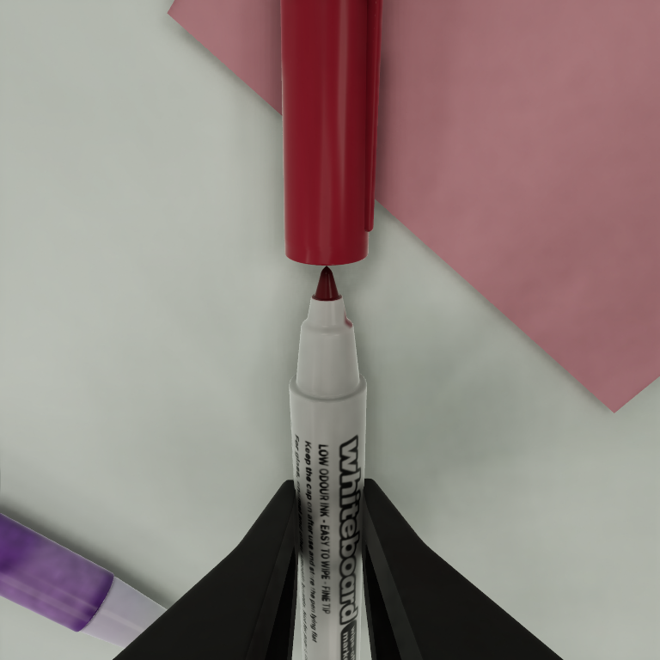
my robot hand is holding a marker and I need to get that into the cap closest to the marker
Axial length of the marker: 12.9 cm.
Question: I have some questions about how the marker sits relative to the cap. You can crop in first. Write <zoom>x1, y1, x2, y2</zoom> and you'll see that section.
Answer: <zoom>260, 200, 430, 370</zoom>
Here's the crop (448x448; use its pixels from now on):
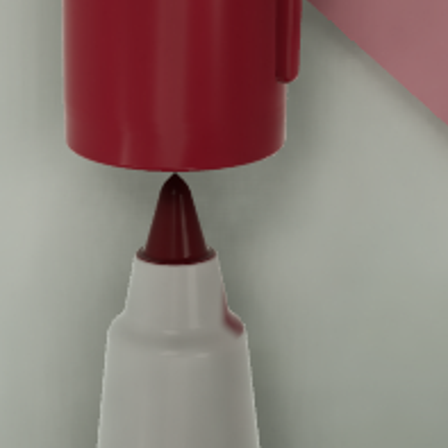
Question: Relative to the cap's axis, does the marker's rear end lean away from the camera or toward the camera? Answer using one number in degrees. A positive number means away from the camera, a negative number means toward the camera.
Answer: -2
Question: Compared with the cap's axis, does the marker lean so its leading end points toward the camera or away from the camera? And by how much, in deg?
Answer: 2° away
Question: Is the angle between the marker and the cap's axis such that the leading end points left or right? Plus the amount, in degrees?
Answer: 1° left
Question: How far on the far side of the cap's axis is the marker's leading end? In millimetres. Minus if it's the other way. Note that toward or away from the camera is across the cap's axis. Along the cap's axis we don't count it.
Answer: 0
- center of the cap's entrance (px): (175, 141)
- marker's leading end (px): (174, 171)
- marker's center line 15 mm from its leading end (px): (177, 363)
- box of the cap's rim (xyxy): [78, 118, 270, 169]
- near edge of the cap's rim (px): (175, 169)
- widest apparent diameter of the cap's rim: 193 px
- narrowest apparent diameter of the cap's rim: 51 px
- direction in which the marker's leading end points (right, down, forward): [-0.01, -0.93, -0.38]
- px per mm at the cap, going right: 14.1
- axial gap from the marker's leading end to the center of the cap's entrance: 2 mm
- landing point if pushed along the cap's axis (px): (175, 141)
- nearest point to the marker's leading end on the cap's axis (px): (175, 171)
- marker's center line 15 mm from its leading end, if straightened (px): (174, 359)
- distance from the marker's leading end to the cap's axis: 0 mm
